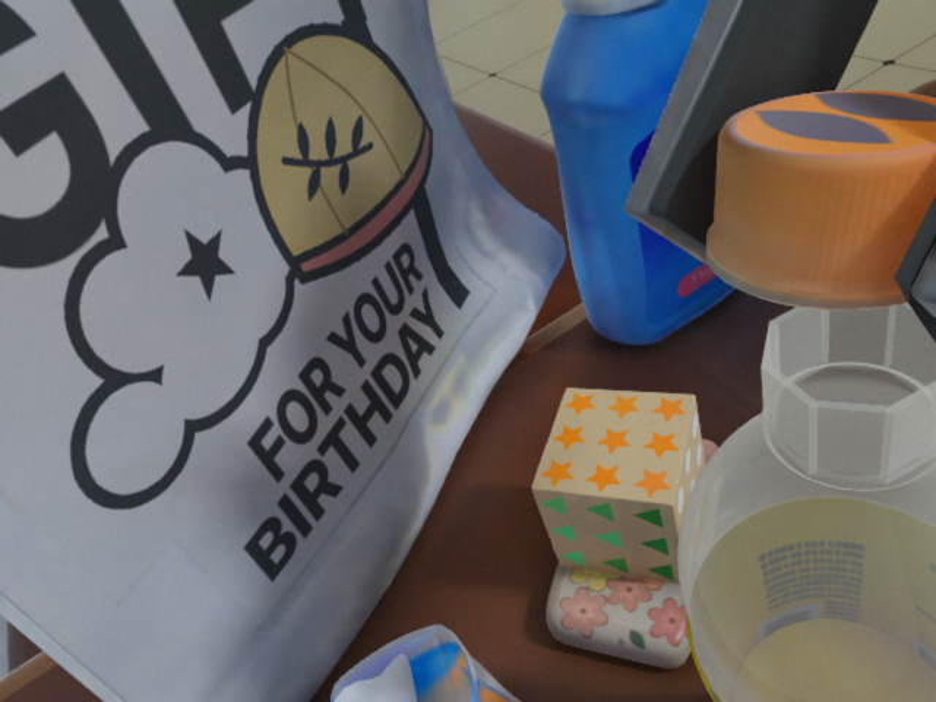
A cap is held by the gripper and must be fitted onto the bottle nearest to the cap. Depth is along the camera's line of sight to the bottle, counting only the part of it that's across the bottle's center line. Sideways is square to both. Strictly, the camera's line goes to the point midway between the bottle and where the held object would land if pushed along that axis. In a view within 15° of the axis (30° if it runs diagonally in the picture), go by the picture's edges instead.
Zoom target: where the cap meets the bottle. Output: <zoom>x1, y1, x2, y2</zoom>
<zoom>516, 50, 936, 470</zoom>
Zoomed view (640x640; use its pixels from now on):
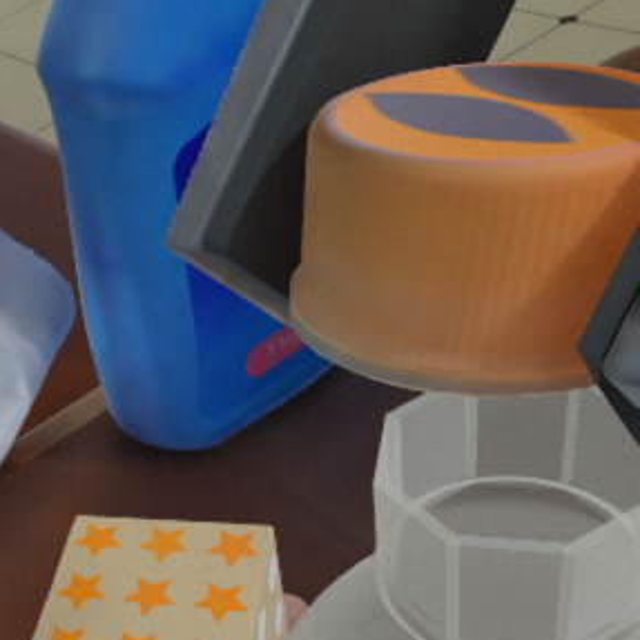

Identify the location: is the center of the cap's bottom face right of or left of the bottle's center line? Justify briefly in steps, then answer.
Lower end at [473, 313], bottle at [516, 453]
Gap along the axis ≈ 16.6 mm
Pushed straight on, it lands at [471, 440]
Its miss has a component of 46.0 px left
Scale that way ≈ 10.73 px/mm
Offset = 46.0 / 10.73 = 4.3 mm
=> Left

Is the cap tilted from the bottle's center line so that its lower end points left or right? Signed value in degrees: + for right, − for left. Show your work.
Lower end at [473, 313]
10 mm back along its center line: [485, 214]
If it were straight, that would be at [475, 224]
The difference has a component of 8.8 px right
At about 12.18 px/mm, that's 8.8 / 12.18 = 0.7 mm
Its top leans asin(0.7 / 10) = 4° that way, so its lower end points left
=> -4

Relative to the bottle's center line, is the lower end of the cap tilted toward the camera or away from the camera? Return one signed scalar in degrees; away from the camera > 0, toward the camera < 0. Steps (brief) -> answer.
If it were straight, the cap would be seen about 53° from end-on
It's seen about 64° from end-on
Its top leans 64 - 53 = 11° away from the camera, so its lower end points toward the camera
=> -11

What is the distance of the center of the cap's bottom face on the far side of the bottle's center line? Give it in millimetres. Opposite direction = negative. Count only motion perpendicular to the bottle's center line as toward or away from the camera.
+1.8

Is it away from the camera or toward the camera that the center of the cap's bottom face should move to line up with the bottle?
Toward
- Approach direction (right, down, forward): [0.28, 0.73, 0.63]
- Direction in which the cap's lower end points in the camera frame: [0.14, 0.84, 0.52]
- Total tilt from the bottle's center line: 12°
